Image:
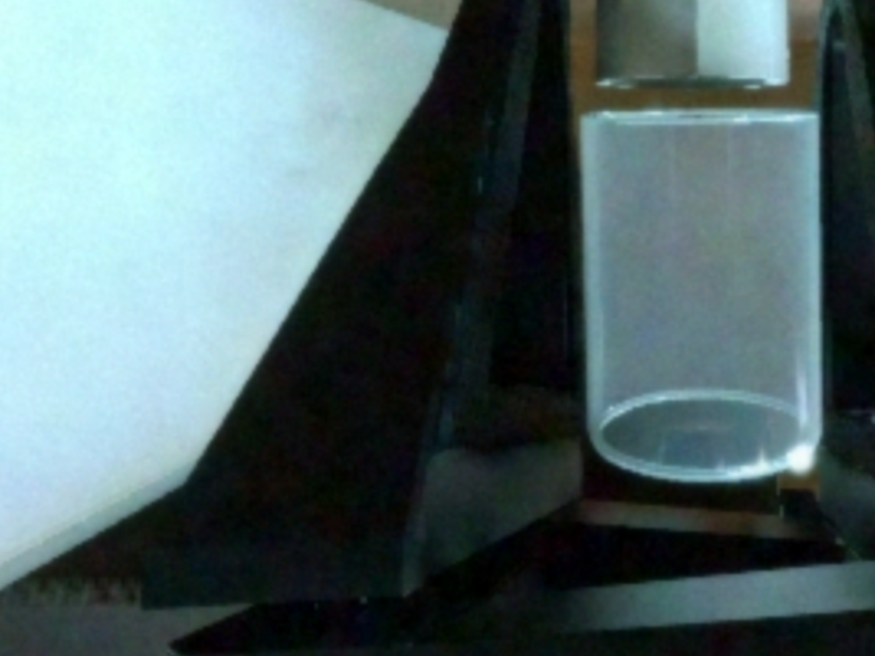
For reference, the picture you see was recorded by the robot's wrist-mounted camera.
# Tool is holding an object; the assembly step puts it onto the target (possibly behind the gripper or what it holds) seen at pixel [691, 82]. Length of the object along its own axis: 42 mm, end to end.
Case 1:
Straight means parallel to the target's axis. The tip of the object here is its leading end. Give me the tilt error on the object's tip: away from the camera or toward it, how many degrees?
Toward the camera, 4°
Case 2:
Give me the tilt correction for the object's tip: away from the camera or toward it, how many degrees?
Away from the camera, 4°
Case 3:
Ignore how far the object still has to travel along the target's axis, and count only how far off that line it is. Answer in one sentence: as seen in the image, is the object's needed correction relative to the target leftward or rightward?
Its needed correction is leftward.
